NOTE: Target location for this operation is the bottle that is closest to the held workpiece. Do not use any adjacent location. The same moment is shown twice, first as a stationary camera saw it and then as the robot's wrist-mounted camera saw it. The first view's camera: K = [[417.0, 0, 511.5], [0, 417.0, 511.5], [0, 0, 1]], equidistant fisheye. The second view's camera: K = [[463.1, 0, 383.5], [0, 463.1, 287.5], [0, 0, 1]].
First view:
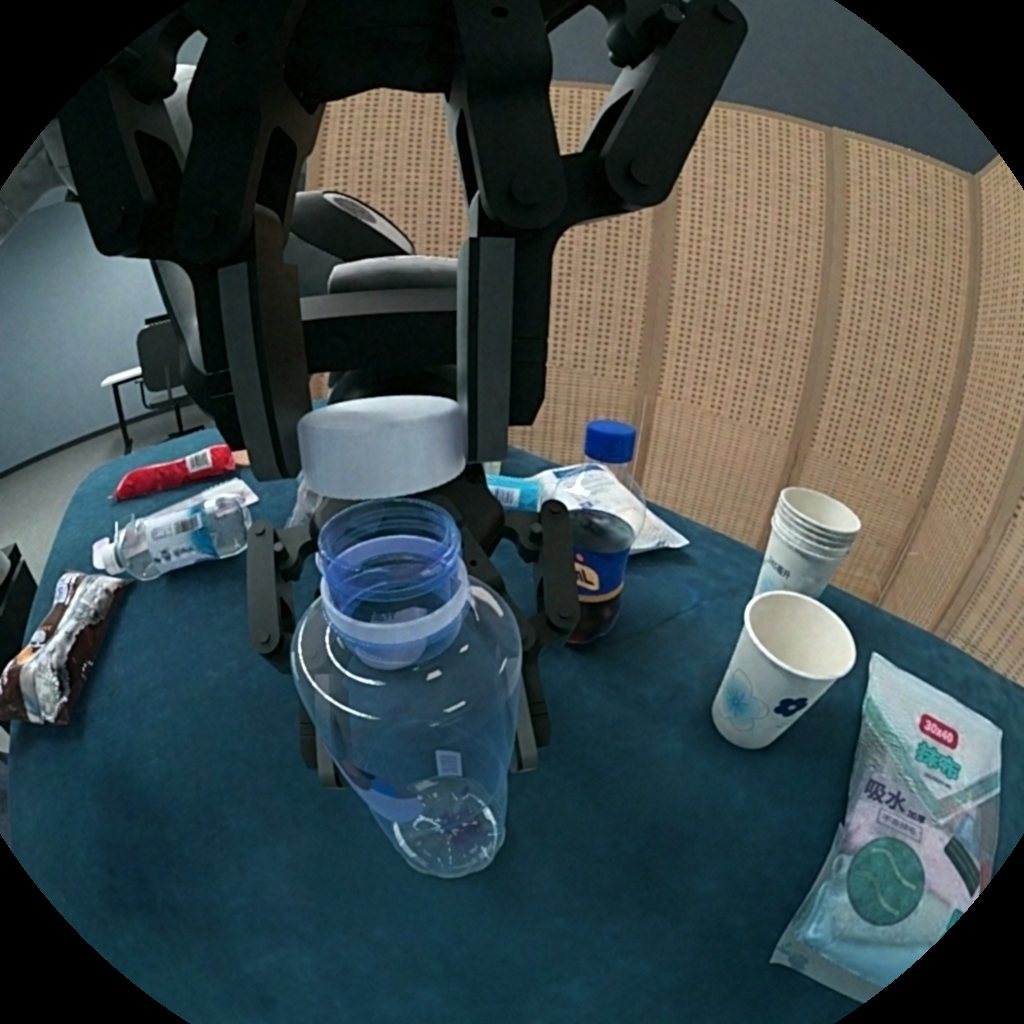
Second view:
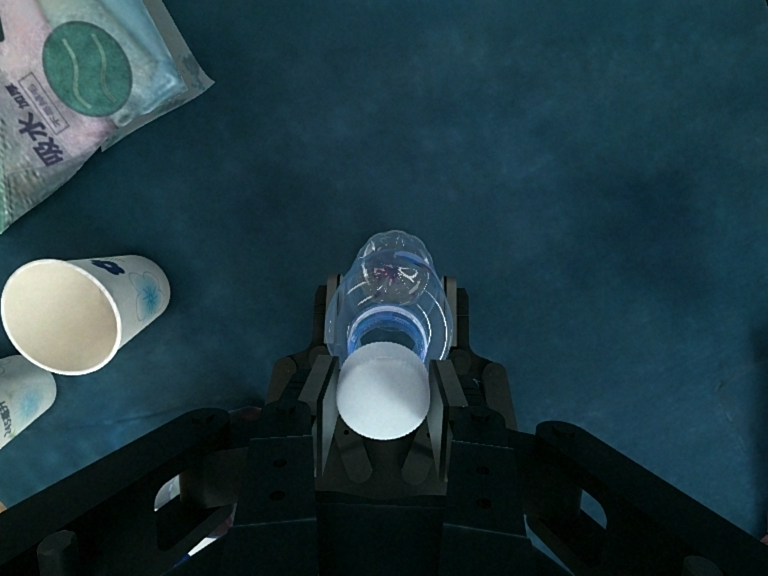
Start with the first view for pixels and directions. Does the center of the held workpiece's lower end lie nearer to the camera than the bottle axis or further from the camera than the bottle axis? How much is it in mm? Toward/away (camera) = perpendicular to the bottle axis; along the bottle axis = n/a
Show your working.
The first view: leading end at [384, 468], bottle at [386, 529]
The second view: leading end at [383, 382], bottle at [386, 357]
Let g be the gap along the axis, d the offset away from the first view's camera, and s the offset to the right in the first view
s ≈ 0.9 mm
In the first view it looks 11.7 mm out along the axis: 0.86 g + 0.51 d = 11.7
In the second view it looks 8.6 mm out along the axis: 0.37 g + 0.91 d + 0.16 s = 8.6
Solving: g = 10.7 mm, d = 5.0 mm
Final answer: further, 5.0 mm

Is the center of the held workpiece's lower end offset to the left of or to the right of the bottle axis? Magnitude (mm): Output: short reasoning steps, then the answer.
Leading end at [384, 468], bottle at [386, 529]
Gap along the axis ≈ 10.7 mm
Pushed straight on, it lands at [389, 516]
Its miss has a component of 4.4 px to the right
Scale that way ≈ 4.93 px/mm
Offset = 4.4 / 4.93 = 0.9 mm
Final answer: right, 0.9 mm

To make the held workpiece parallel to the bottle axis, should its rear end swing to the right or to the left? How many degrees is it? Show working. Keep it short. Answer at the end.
Leading end at [384, 468]
10 mm back along its center line: [379, 417]
If it were straight, that would be at [380, 418]
The difference has a component of 0.4 px to the left
At about 5.32 px/mm, that's 0.4 / 5.32 = 0.1 mm
Its rear end leans asin(0.1 / 10) = 1° that way, so its leading end points to the right
Final answer: right, 1 degree

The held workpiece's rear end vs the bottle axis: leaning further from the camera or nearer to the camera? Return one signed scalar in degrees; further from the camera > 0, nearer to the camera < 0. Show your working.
Leading end at [384, 468]
10 mm back along its center line: [379, 417]
If it were straight, that would be at [380, 418]
The difference has a component of 1.3 px further from the camera
At about 1.46 px/mm, that's 1.3 / 1.46 = 0.9 mm
Its rear end leans asin(0.9 / 10) = 5° that way, so its leading end points nearer to the camera
Final answer: 5

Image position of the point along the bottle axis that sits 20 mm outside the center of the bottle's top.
[376, 431]

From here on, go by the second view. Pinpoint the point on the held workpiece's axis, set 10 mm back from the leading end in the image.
[383, 397]

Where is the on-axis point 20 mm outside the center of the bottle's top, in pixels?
[384, 380]

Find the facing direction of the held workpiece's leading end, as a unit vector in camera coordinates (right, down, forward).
[0.02, -0.31, 0.95]

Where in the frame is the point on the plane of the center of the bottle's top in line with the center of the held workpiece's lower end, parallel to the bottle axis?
[384, 370]
